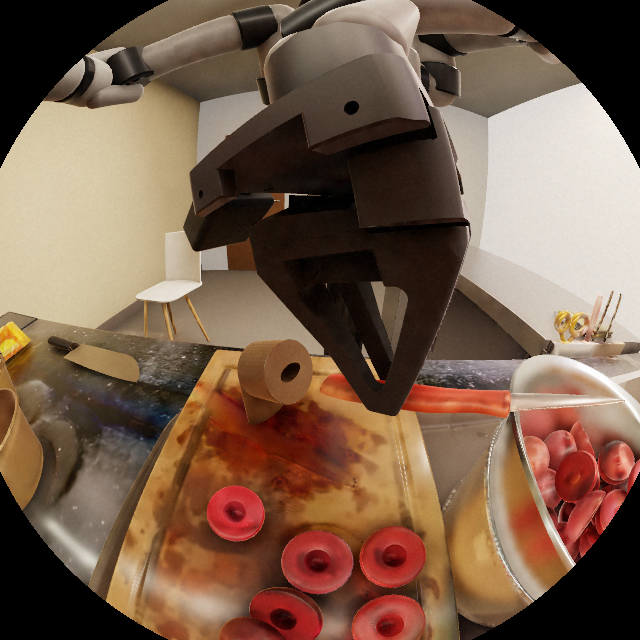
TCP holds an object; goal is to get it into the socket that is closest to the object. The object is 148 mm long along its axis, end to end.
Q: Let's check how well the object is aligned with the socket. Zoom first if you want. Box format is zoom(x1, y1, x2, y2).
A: zoom(240, 270, 450, 480)
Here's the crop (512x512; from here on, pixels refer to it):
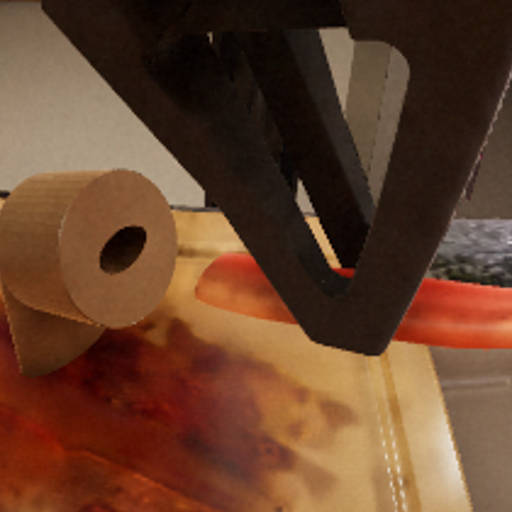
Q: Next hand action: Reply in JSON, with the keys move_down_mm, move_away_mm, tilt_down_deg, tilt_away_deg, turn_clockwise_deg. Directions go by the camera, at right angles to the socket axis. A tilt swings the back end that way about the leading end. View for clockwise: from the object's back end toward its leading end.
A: {"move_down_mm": -4.4, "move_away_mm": -2.6, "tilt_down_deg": -4, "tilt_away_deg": -2, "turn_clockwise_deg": 0}
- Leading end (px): x=210, y=277
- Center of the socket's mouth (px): x=124, y=249
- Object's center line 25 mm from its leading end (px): x=311, y=294
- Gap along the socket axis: 26 mm
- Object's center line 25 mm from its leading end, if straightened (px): x=309, y=286
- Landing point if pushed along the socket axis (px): x=129, y=267
